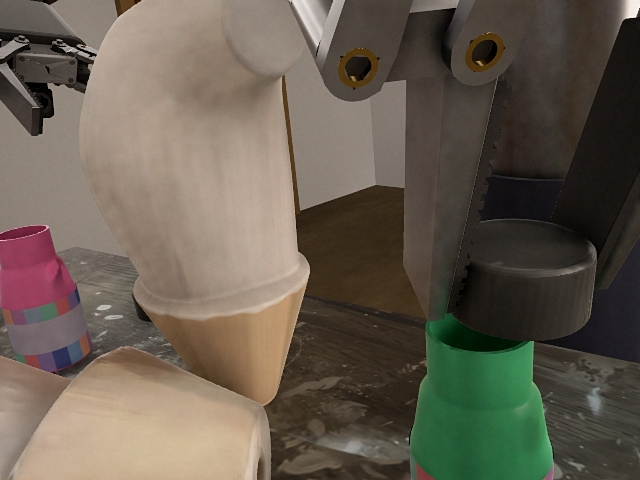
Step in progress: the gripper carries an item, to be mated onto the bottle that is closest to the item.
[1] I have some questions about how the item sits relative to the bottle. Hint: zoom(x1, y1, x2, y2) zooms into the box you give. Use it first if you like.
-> zoom(330, 130, 640, 440)
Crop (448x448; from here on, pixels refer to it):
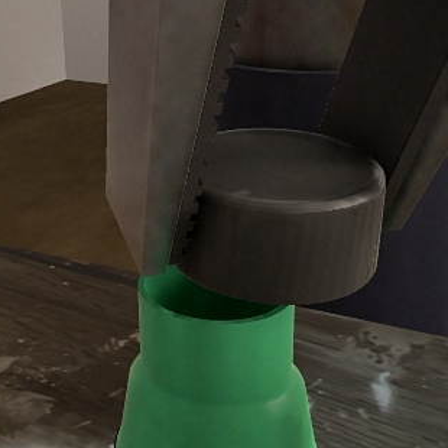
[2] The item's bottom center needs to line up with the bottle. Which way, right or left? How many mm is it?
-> Left, 9.1 mm
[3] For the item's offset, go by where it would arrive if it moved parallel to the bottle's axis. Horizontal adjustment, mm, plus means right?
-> -9.1 mm
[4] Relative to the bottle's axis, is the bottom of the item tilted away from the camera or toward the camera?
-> Away
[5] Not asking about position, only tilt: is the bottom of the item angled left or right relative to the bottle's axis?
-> Left
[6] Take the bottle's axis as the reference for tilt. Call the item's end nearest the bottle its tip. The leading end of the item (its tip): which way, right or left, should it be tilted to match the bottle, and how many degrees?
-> Right, 2°
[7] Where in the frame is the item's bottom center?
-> (266, 250)
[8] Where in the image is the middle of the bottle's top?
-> (214, 284)
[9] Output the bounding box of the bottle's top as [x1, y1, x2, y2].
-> [138, 252, 294, 323]
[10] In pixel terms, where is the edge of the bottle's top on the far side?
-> (216, 251)
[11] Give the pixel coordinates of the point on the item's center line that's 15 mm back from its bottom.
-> (271, 174)
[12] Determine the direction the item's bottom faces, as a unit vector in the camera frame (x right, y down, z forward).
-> [0.08, 0.92, 0.38]
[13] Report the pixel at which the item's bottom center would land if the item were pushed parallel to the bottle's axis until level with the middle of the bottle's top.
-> (265, 286)
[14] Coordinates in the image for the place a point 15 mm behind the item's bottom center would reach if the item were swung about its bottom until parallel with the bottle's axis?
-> (268, 172)
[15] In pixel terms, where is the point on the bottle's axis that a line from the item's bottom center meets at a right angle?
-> (213, 249)
